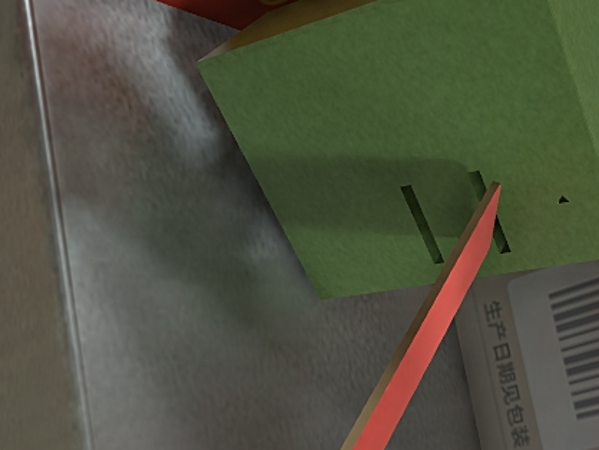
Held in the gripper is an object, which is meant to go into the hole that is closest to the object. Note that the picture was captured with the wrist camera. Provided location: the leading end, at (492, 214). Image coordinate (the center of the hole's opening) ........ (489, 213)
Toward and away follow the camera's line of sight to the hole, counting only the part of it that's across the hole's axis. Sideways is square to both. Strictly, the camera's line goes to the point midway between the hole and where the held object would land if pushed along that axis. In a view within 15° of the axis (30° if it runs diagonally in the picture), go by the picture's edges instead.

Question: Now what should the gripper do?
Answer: Tilt the object's back end 10° toward the viewer, pivoting on its leading end. Turn it 31° anticlockwise, as seen from its back end. Move the object 3.0 mm away from the viewer. Then guide it straight in.
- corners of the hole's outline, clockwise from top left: (467, 172), (479, 170), (511, 252), (499, 253)
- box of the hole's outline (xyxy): [467, 170, 511, 253]
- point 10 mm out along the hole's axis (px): (475, 238)
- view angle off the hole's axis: 35°
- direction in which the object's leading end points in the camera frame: [0.39, -0.68, 0.63]
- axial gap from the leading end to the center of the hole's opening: 4.1 mm
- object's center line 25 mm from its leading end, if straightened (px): (453, 284)
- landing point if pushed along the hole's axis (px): (497, 203)
